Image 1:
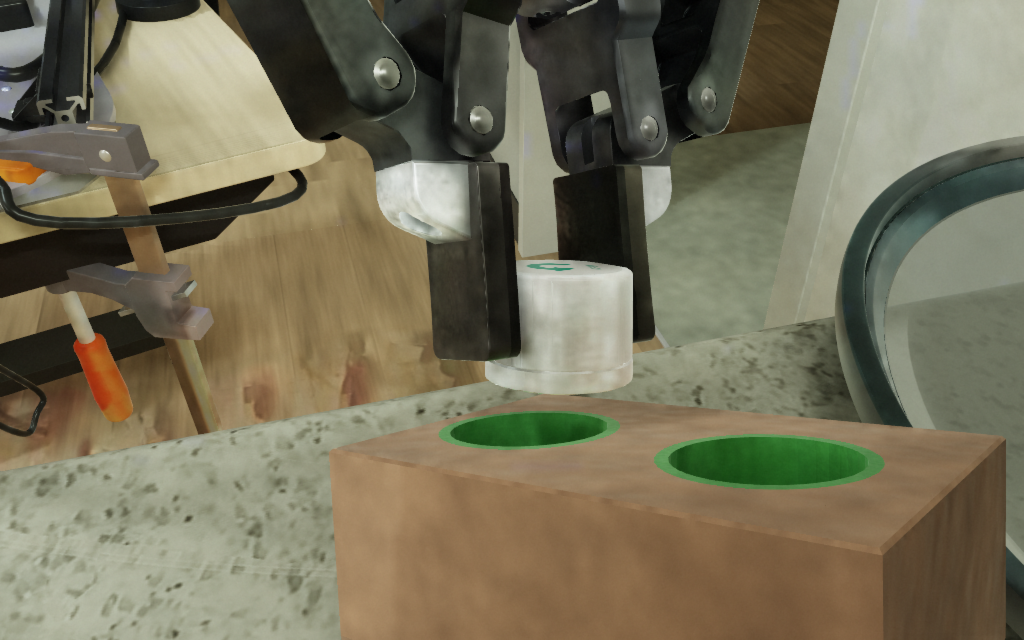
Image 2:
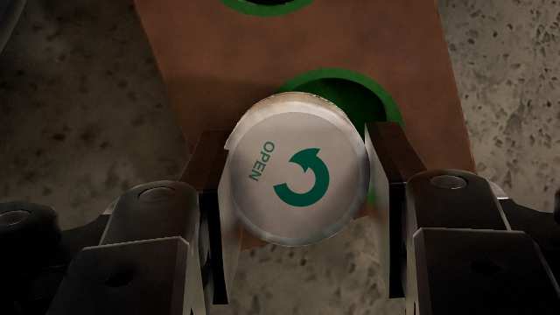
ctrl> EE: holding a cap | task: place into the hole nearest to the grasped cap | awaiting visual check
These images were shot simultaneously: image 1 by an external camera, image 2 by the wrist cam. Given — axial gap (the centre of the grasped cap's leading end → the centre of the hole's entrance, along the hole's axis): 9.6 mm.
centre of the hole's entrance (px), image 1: [529, 428]
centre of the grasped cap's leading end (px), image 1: [558, 375]
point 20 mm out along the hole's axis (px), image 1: [524, 330]
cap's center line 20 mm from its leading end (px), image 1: [561, 281]
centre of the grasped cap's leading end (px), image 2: [294, 155]
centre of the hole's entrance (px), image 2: [329, 139]
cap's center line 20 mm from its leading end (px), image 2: [293, 172]
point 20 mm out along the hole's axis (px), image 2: [334, 163]
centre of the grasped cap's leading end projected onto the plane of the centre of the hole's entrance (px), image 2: [295, 144]
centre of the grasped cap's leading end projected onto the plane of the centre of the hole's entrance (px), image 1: [560, 421]
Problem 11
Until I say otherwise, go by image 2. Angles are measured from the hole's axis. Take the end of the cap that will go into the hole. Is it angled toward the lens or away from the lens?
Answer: Away from the lens
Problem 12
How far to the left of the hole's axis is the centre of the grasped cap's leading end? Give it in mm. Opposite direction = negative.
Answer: 8.8
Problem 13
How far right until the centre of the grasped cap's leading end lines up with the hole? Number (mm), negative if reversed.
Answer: 8.8
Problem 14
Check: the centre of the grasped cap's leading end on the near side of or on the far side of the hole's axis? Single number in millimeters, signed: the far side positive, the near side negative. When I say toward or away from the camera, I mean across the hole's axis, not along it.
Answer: 0.6
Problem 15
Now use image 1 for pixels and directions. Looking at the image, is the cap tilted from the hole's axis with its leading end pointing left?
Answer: yes
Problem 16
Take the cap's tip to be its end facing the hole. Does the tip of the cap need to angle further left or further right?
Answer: Further right
